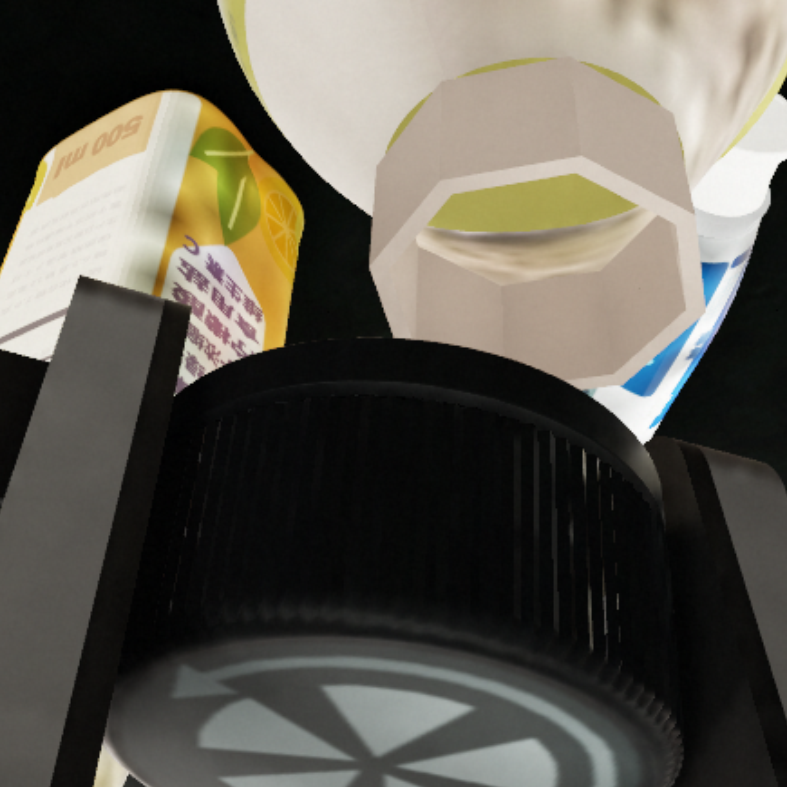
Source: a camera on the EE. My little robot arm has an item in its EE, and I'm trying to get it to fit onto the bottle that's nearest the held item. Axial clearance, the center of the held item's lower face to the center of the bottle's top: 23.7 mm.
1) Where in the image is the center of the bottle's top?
(538, 290)

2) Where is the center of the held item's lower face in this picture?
(394, 503)

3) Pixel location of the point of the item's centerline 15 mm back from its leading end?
(376, 744)

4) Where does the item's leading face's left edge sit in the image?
(143, 494)

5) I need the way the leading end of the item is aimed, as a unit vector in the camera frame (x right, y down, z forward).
[0.11, -0.73, 0.67]

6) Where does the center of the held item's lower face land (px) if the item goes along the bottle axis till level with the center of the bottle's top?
(406, 247)

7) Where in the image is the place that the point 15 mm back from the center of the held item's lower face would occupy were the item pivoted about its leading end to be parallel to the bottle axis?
(383, 735)

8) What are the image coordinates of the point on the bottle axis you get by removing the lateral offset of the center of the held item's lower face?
(555, 550)

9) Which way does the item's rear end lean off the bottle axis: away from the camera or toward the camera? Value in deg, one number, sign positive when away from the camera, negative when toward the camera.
4

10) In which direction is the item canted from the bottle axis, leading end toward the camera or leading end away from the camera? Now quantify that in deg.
toward, 4 degrees

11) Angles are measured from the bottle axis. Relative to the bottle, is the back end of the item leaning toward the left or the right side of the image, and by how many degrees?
Toward the left side, 2 degrees

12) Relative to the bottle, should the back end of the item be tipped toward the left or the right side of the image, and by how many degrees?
Toward the right side, 2 degrees

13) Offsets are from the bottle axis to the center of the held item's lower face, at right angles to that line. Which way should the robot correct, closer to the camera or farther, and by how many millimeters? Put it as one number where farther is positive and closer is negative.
+4.6 mm
